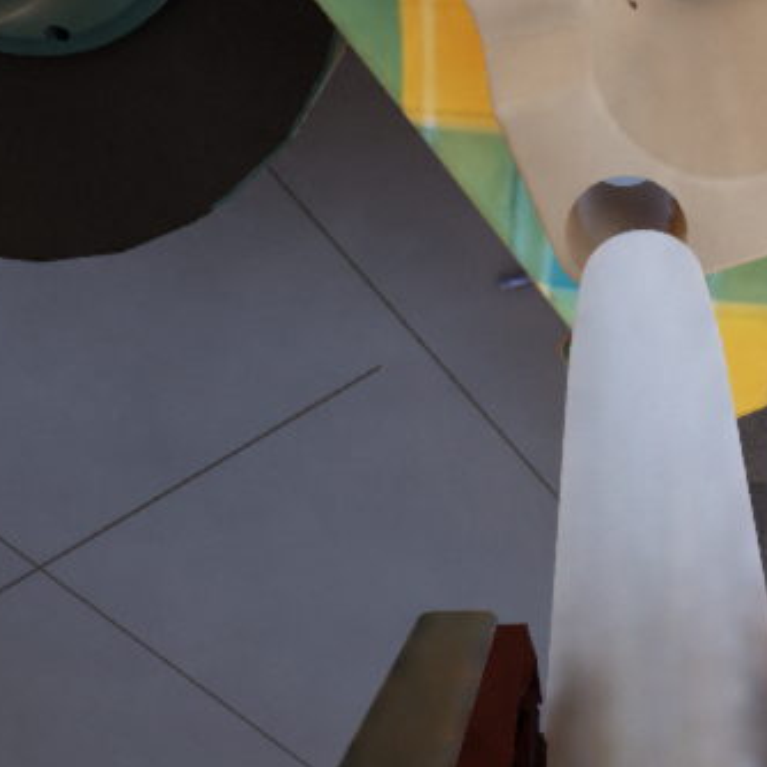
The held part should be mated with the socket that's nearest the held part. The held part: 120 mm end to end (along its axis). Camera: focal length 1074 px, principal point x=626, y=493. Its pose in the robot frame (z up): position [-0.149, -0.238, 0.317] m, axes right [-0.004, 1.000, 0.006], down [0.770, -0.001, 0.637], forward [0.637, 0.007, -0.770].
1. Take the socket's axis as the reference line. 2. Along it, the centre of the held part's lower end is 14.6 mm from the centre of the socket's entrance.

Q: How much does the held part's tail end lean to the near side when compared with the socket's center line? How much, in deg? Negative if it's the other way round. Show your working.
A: If it were straight, the held part would be seen about 29° from end-on
It's seen about 27° from end-on
Its tail end leans 29 - 27 = 2° to the near side, so its leading end points to the far side
=> 2
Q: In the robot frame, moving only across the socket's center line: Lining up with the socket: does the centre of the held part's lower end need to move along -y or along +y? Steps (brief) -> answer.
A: Move right ≈ -1.9 mm, along [-0.03, 1.00, 0.00]
Move to the far side ≈ 0.2 mm, along [1.00, 0.03, 0.00]
y: -1.9 × 1.0 + 0.2 × 0.03 = -1.9 mm
=> -y
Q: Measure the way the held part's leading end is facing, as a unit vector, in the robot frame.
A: [0.03, -0.01, -1.00]
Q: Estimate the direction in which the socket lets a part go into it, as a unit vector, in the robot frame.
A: [0.00, 0.00, -1.00]
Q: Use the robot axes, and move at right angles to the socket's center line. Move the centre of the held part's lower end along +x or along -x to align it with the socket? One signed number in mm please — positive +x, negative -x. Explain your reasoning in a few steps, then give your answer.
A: Move right ≈ -1.9 mm, along [-0.03, 1.00, 0.00]
Move to the far side ≈ 0.2 mm, along [1.00, 0.03, 0.00]
x: -1.9 × -0.03 + 0.2 × 1.0 = 0.3 mm
=> 0.3
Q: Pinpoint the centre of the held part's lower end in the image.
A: x=642, y=286
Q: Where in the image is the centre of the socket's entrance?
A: x=626, y=234
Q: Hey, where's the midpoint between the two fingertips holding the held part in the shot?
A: x=668, y=725
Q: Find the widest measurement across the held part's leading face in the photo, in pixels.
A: 124
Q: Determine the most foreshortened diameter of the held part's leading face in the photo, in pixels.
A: 112
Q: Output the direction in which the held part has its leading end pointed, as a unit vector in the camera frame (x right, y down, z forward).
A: [-0.01, -0.61, 0.79]
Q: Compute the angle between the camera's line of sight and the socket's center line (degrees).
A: 26
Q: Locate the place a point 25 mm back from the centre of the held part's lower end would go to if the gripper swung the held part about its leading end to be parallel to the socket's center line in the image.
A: x=646, y=403
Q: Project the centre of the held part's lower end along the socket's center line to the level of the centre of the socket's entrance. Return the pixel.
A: x=640, y=232
